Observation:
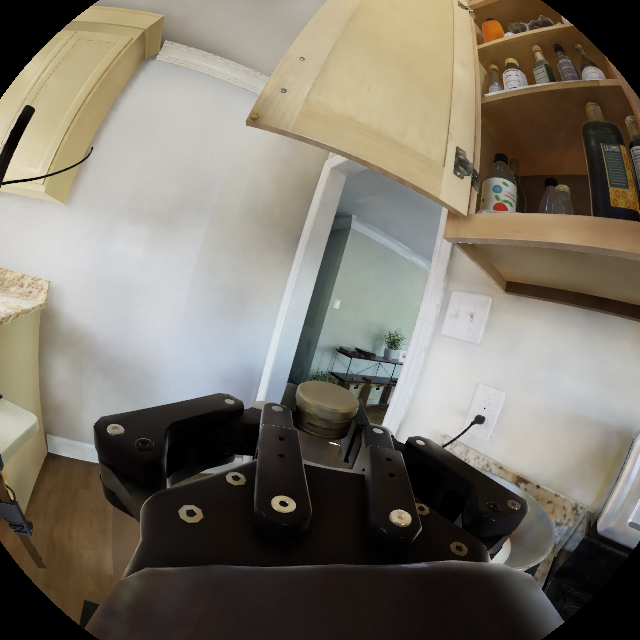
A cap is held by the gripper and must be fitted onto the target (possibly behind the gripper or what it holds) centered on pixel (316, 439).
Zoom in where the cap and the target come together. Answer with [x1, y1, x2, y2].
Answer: [260, 360, 380, 480]
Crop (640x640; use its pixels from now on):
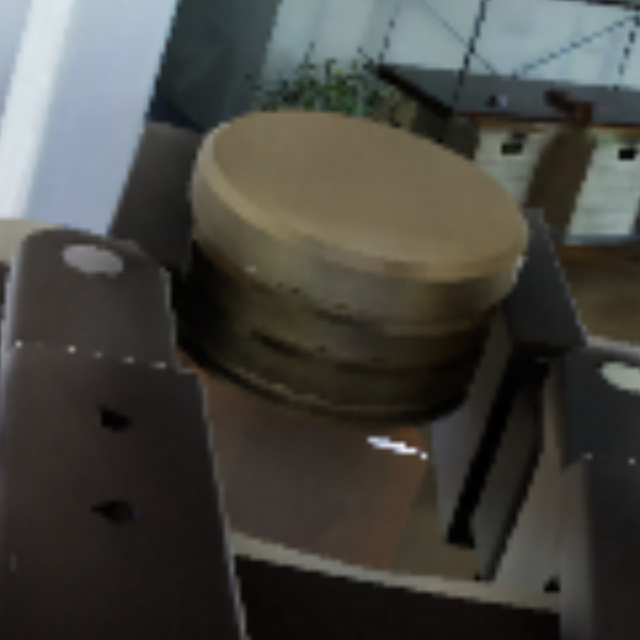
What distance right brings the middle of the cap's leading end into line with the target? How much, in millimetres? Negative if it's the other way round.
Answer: 0.8
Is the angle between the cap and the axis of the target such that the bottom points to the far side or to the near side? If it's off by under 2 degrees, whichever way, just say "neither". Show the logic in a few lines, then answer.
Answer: If it were straight, the cap would be seen about 66° from end-on
It's seen about 60° from end-on
Its top leans 66 - 60 = 6° to the near side, so its bottom points to the far side
Answer: far side
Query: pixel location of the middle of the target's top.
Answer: [300, 424]
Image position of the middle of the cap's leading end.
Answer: [321, 334]
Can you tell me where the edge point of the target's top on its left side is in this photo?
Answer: [173, 382]
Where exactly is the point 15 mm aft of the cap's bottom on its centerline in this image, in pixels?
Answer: [363, 199]
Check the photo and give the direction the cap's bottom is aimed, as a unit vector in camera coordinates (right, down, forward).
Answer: [-0.25, 0.95, 0.16]
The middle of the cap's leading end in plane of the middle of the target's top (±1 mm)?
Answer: no
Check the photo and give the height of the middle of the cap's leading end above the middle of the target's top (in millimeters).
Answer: 8.0 mm
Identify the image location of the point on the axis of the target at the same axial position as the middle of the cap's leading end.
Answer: [324, 352]
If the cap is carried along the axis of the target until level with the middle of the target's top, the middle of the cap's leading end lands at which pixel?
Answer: [297, 404]
